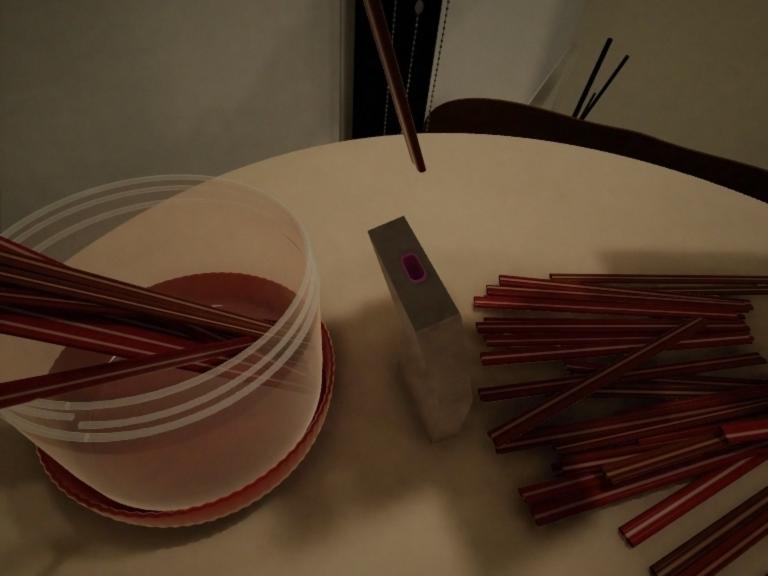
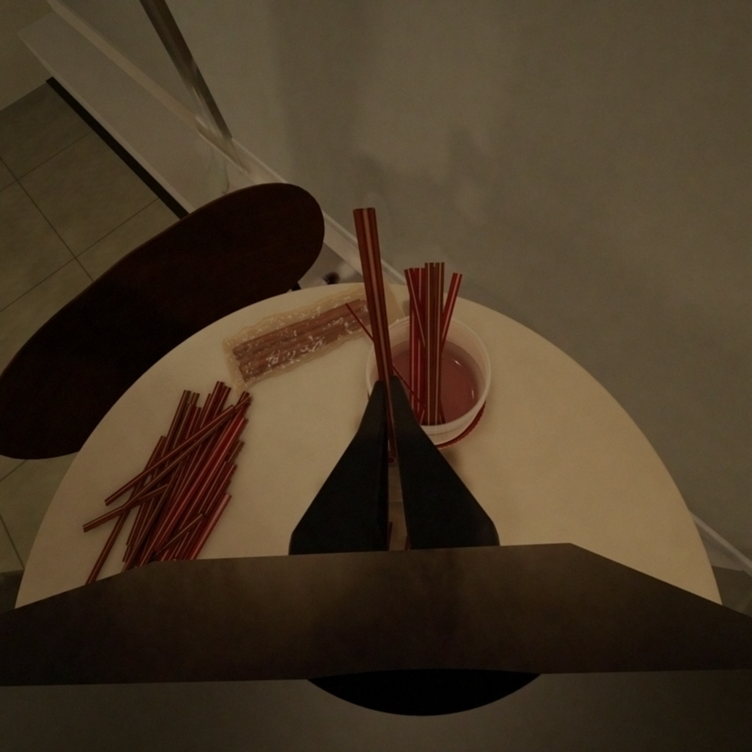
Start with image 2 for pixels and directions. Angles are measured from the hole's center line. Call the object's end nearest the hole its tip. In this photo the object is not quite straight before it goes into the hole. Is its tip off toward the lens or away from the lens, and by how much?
Toward the lens, 4°
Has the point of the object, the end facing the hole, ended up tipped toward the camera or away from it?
Toward the camera
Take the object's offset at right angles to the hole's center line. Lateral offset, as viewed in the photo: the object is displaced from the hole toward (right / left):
Right
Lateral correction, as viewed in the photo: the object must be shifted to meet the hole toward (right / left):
Left
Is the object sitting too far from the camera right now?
No
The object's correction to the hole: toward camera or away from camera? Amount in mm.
Away from camera, 9 mm.
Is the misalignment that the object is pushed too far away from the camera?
No
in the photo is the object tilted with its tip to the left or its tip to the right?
left
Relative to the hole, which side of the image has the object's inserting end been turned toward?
Left
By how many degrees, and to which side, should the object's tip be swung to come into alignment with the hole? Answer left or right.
2 degrees, right
